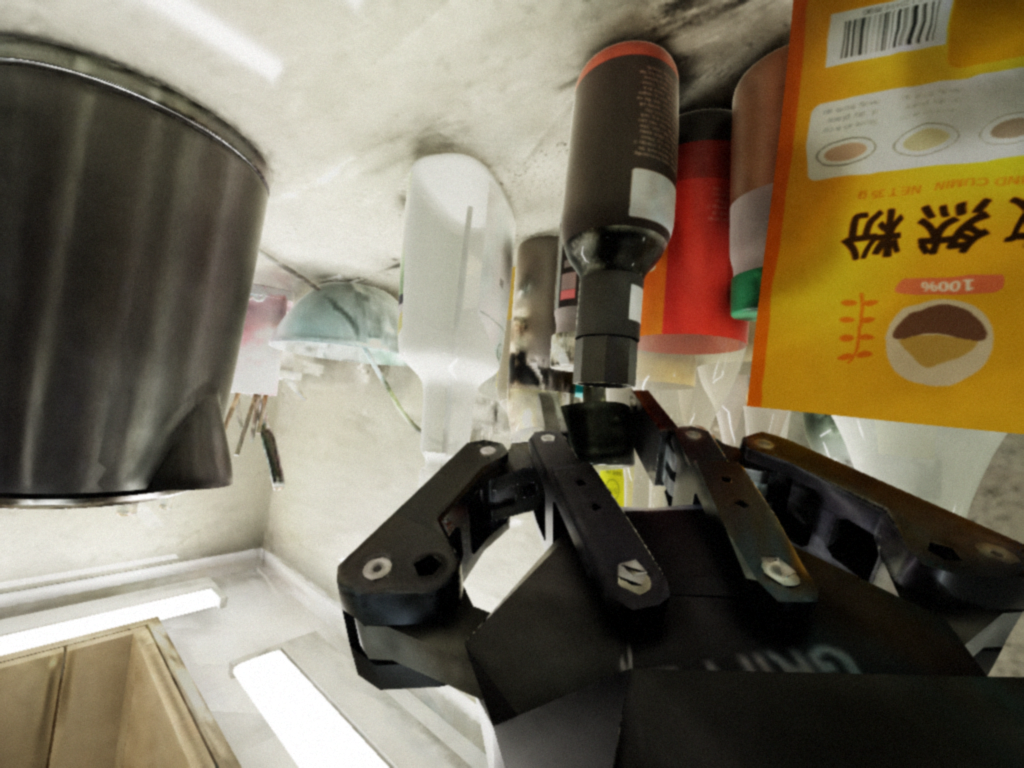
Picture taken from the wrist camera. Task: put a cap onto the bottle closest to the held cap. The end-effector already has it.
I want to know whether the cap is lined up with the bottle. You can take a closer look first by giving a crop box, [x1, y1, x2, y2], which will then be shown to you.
[500, 330, 670, 500]
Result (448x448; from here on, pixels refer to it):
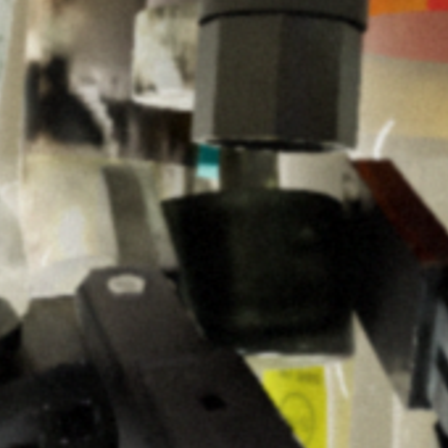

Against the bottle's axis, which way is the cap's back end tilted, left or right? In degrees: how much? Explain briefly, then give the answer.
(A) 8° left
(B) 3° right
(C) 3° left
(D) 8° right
Leading end at (236, 210)
20 mm back along its center line: (247, 336)
If it were straight, that would be at (228, 335)
The difference has a component of 18.9 px right
At about 6.45 px/mm, that's 18.9 / 6.45 = 2.9 mm
Its back end leans asin(2.9 / 20) = 8° that way, so its leading end points left
Answer: D

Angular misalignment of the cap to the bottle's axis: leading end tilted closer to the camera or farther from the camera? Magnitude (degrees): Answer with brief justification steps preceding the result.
If it were straight, the cap would be seen about 88° from end-on
It's seen about 79° from end-on
Its back end leans 88 - 79 = 9° closer to the camera, so its leading end points farther from the camera
Answer: Farther, 9°

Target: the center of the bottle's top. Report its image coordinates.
(272, 145)

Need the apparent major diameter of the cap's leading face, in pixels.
209 px

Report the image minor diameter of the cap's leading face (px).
42 px

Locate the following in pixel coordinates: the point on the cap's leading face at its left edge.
(131, 218)

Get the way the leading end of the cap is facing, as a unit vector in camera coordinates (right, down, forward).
[-0.03, -0.96, 0.27]

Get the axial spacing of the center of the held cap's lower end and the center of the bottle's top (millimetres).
12.5 mm

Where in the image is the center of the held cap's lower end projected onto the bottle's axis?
(268, 215)

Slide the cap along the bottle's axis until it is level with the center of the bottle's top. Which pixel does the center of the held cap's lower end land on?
(241, 134)
